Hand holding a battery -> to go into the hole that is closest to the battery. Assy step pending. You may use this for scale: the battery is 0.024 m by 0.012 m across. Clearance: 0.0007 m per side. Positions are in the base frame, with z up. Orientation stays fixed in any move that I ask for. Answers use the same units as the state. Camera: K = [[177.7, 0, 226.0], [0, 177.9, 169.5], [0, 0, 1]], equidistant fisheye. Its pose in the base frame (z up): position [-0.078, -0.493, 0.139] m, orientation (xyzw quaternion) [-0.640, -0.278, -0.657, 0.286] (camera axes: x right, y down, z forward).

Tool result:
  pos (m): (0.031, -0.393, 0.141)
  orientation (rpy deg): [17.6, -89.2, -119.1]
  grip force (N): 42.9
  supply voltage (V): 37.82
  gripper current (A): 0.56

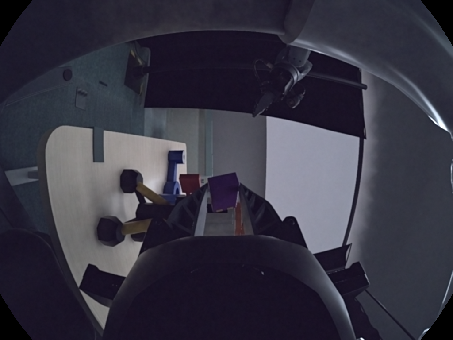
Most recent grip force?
42.9 N
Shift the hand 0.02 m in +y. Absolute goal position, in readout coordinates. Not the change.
(0.031, -0.373, 0.141)
